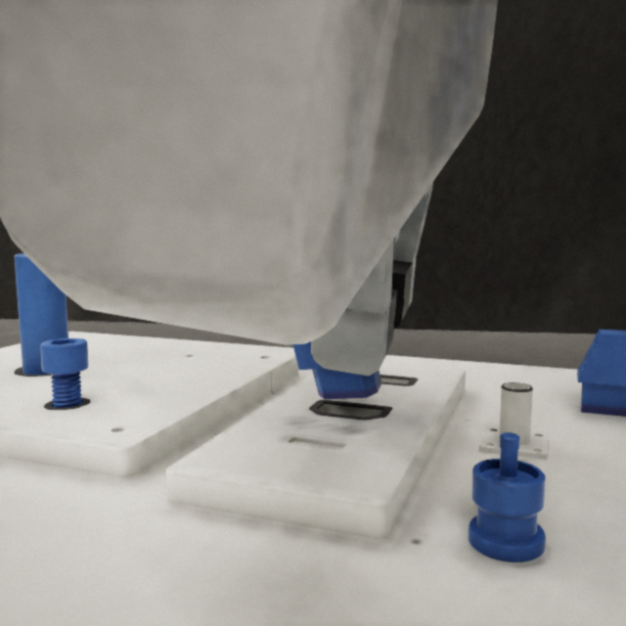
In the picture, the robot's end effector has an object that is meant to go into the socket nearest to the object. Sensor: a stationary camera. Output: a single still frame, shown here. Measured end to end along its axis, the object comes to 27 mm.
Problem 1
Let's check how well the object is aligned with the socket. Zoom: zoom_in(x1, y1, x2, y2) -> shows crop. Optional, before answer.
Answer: zoom_in(280, 330, 390, 440)
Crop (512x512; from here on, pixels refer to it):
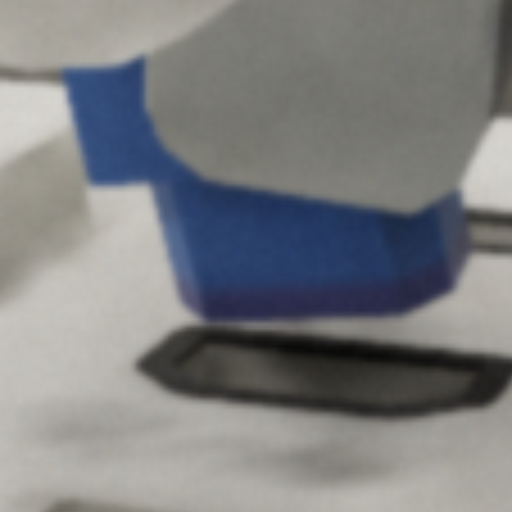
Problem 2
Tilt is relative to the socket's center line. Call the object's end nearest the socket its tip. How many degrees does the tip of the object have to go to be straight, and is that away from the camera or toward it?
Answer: 12°, toward the camera
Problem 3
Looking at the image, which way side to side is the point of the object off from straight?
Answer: Right
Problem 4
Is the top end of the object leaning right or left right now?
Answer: Left
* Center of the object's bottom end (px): [321, 287]
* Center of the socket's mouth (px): [321, 372]
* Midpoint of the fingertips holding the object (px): [394, 53]
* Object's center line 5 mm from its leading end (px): [304, 215]
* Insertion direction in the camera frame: [0.00, 0.99, 0.15]
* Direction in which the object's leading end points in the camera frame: [0.23, 0.91, 0.34]
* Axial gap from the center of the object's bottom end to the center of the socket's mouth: 5.3 mm
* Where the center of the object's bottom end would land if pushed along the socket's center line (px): [320, 369]
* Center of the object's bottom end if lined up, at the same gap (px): [322, 289]
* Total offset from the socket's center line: 0.5 mm
